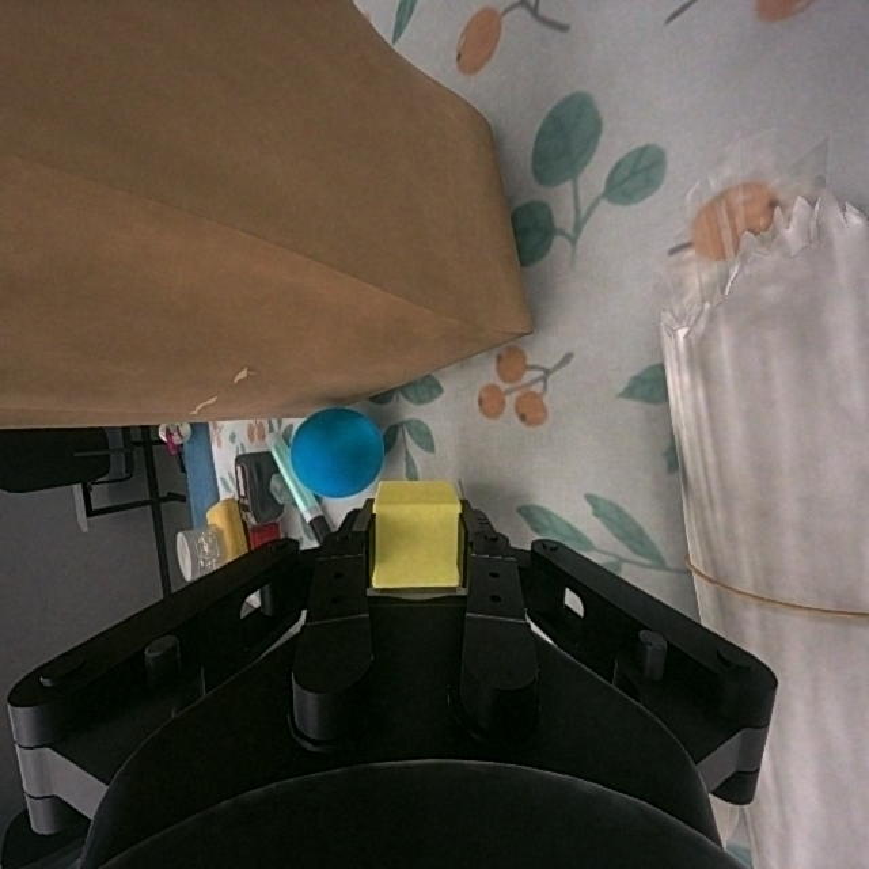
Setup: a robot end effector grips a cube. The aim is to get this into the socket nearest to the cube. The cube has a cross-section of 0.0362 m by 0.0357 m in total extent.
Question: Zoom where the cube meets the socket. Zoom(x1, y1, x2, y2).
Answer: zoom(310, 500, 570, 760)
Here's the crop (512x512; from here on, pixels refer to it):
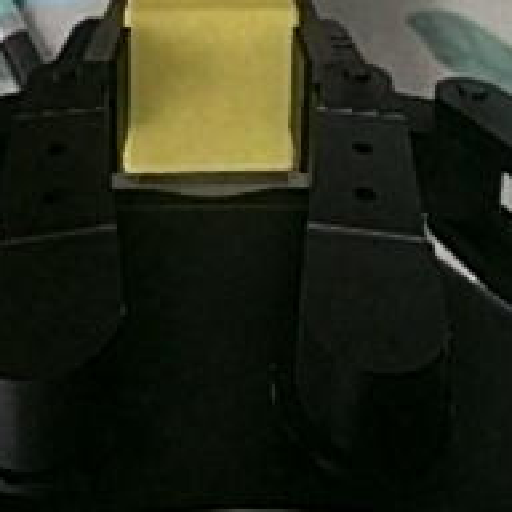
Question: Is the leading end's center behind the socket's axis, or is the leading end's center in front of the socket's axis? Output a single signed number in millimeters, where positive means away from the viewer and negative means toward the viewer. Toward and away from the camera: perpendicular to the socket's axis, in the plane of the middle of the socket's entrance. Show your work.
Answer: Leading end at (208, 129), socket at (209, 140)
Gap along the axis ≈ 13.0 mm
Pushed straight in, it lands at (207, 179)
Its miss has a component of 39.1 px toward the viewer
Scale that way ≈ 2.31 px/mm
Offset = 39.1 / 2.31 = 16.9 mm
Answer: -16.9
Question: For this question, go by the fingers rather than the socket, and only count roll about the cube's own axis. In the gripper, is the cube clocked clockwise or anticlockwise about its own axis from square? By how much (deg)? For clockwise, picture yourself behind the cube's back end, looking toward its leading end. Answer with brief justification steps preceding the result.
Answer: Across its leading end, its midline runs from (131, 130) to (283, 127)
Square in the fingers, that would run from (131, 129) to (283, 129)
So it's rolled about 2° anticlockwise
Answer: 2° anticlockwise
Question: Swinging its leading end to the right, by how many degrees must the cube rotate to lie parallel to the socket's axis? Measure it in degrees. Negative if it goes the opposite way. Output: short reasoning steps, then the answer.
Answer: Leading end at (208, 129)
30 mm back along its center line: (210, 8)
If it were straight, that would be at (210, 8)
The difference has a component of 0.3 px to the left
At about 4.32 px/mm, that's 0.3 / 4.32 = 0.1 mm
Its back end leans asin(0.1 / 30) = 0° that way
Answer: 0
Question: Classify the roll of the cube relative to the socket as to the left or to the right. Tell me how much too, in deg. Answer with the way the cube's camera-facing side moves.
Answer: 2° right
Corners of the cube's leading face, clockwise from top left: (137, 94), (274, 92), (295, 172), (123, 176)
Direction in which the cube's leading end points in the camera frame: [-0.02, 0.99, 0.14]
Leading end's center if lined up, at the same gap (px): (210, 94)
